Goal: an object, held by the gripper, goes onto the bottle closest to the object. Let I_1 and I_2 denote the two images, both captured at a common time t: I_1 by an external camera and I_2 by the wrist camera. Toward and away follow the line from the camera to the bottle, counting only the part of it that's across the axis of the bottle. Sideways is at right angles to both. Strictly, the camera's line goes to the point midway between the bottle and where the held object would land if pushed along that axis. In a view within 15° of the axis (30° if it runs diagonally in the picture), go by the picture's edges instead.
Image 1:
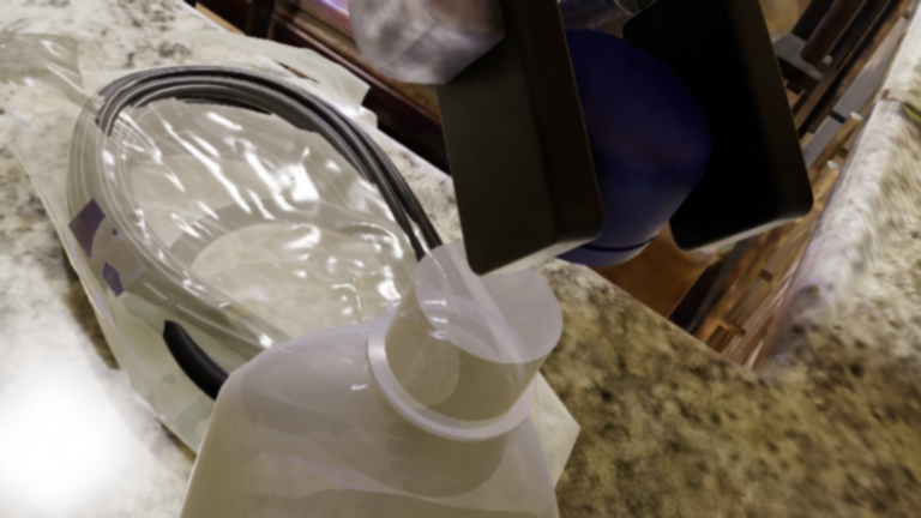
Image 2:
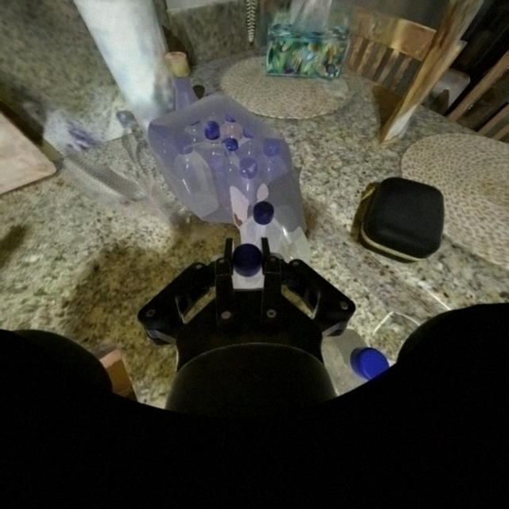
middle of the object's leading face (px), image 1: (561, 185)
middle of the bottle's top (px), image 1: (489, 298)
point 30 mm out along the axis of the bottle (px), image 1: (562, 163)
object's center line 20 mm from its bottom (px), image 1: (625, 85)
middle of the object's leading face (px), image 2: (247, 264)
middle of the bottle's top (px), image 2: (249, 271)
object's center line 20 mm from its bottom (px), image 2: (246, 254)
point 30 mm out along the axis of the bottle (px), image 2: (249, 262)
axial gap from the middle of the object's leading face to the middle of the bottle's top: 25.3 mm
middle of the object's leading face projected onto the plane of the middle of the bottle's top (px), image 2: (247, 271)
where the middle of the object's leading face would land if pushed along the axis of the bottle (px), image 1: (500, 296)
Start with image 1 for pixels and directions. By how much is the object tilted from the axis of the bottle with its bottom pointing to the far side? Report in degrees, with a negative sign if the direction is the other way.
2.7
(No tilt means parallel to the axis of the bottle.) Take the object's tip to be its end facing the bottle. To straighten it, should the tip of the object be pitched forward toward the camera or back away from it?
The tip should be pitched forward toward the camera.
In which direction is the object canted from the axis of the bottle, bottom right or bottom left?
left
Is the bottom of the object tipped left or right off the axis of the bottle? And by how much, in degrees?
left, 3.4°
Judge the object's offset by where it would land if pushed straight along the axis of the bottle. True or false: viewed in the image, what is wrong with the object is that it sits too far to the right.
True
